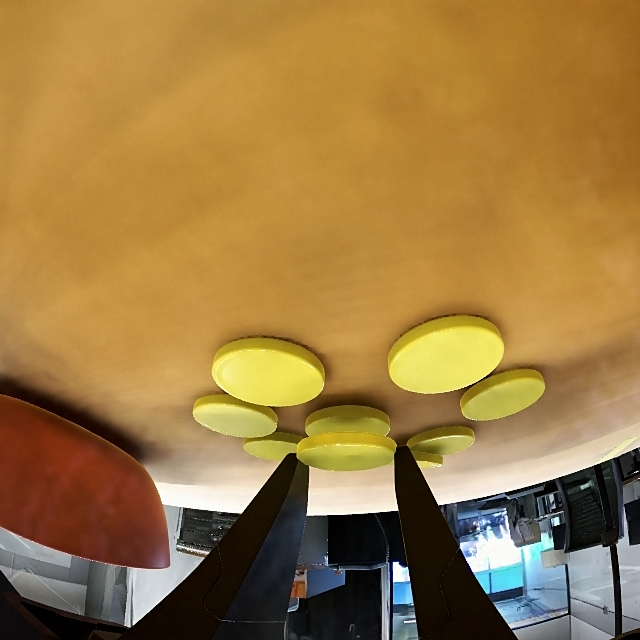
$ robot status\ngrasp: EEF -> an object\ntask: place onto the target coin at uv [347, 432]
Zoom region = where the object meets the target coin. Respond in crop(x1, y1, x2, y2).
crop(250, 320, 430, 500)
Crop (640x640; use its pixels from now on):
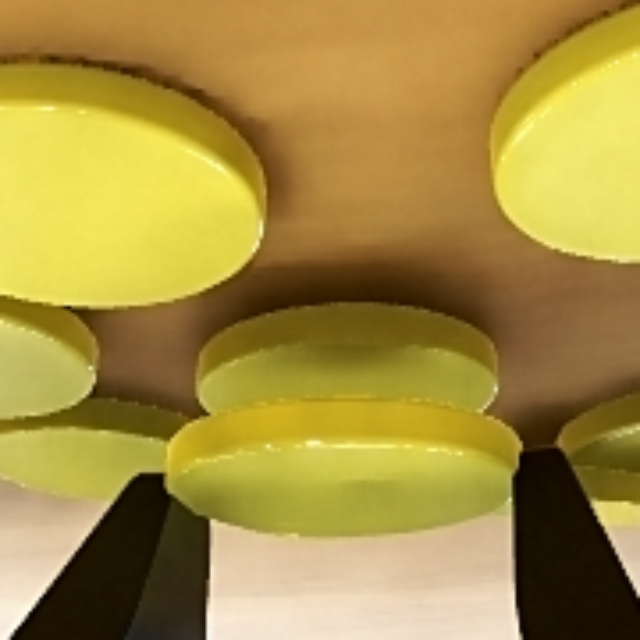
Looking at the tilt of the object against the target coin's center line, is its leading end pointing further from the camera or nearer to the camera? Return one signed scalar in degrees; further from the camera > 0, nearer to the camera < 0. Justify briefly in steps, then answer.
If it were straight, the object would be seen about 72° from end-on
It's seen about 72° from end-on
Its back end leans 72 - 72 = 0°
Answer: 0
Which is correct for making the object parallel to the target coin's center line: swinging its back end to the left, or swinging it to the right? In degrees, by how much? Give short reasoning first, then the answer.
Leading end at [344, 454]
10 mm back along its center line: [343, 573]
If it were straight, that would be at [345, 573]
The difference has a component of 1.7 px to the left
At about 13.0 px/mm, that's 1.7 / 13.0 = 0.1 mm
Its back end leans asin(0.1 / 10) = 1° that way, so its leading end points to the right
Answer: Right, 1°
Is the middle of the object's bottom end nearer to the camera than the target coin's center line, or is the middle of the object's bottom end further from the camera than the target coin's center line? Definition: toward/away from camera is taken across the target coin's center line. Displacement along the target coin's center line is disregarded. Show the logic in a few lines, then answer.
Leading end at [344, 454], target coin at [347, 400]
Gap along the axis ≈ 9.7 mm
Pushed straight on, it lands at [343, 345]
Its miss has a component of 54.2 px nearer to the camera
Scale that way ≈ 4.13 px/mm
Offset = 54.2 / 4.13 = 13.1 mm
Answer: Nearer
